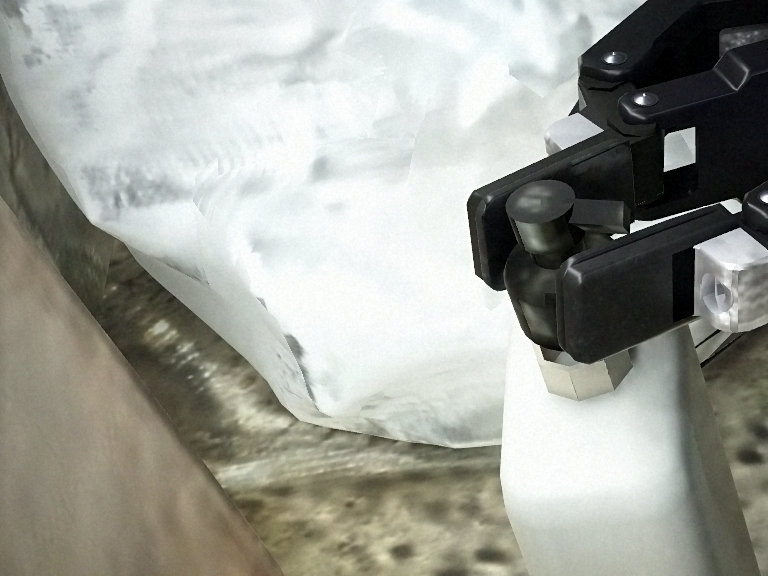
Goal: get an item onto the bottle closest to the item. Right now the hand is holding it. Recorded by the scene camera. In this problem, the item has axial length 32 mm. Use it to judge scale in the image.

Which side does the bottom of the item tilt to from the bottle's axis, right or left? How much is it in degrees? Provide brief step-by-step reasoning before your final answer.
Bottom at (580, 313)
30 mm back along its center line: (540, 203)
If it were straight, that would be at (543, 202)
The difference has a component of 3.3 px left
At about 5.13 px/mm, that's 3.3 / 5.13 = 0.6 mm
Its rear end leans asin(0.6 / 30) = 1° that way, so its bottom points right
Answer: right, 1 degree

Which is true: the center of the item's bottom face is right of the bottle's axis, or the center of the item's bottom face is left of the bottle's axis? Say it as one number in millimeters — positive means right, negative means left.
2.4

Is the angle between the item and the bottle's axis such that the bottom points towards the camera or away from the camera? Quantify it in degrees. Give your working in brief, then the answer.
If it were straight, the item would be seen about 50° from end-on
It's seen about 50° from end-on
Its rear end leans 50 - 50 = 0°
Answer: 0 degrees

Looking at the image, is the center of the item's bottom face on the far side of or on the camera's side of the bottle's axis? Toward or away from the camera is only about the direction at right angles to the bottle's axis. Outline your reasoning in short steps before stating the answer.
Bottom at (580, 313), bottle at (576, 338)
Gap along the axis ≈ 13.0 mm
Pushed straight on, it lands at (595, 360)
Its miss has a component of 26.8 px towards the camera
Scale that way ≈ 3.15 px/mm
Offset = 26.8 / 3.15 = 8.5 mm
Answer: camera's side

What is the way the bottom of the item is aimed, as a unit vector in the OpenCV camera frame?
[0.31, 0.73, 0.61]

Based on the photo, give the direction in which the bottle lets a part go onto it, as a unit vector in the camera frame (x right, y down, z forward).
[0.29, 0.73, 0.61]
